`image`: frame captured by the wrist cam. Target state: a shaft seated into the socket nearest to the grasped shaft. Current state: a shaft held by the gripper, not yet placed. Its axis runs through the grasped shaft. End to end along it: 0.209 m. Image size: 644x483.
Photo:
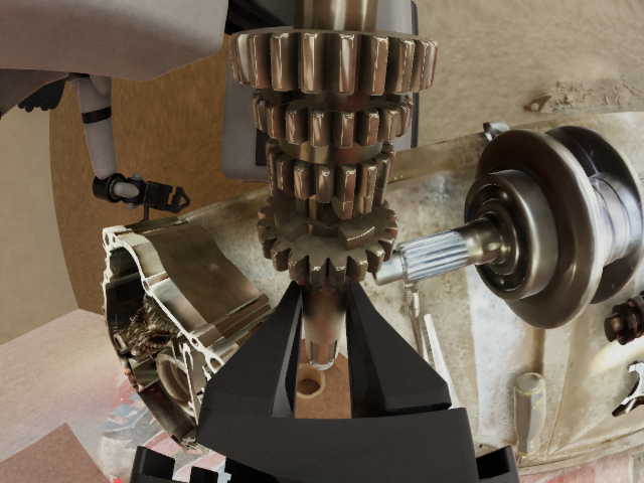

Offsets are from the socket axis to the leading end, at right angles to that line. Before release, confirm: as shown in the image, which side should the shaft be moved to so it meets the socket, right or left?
Left

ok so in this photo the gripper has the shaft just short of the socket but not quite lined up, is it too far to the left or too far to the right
too far to the right

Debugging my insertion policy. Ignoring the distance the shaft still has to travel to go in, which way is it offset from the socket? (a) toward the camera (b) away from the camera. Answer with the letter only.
b

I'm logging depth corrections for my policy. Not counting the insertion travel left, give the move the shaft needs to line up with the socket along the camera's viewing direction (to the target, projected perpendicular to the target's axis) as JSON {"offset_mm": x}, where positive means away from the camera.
{"offset_mm": -9.7}
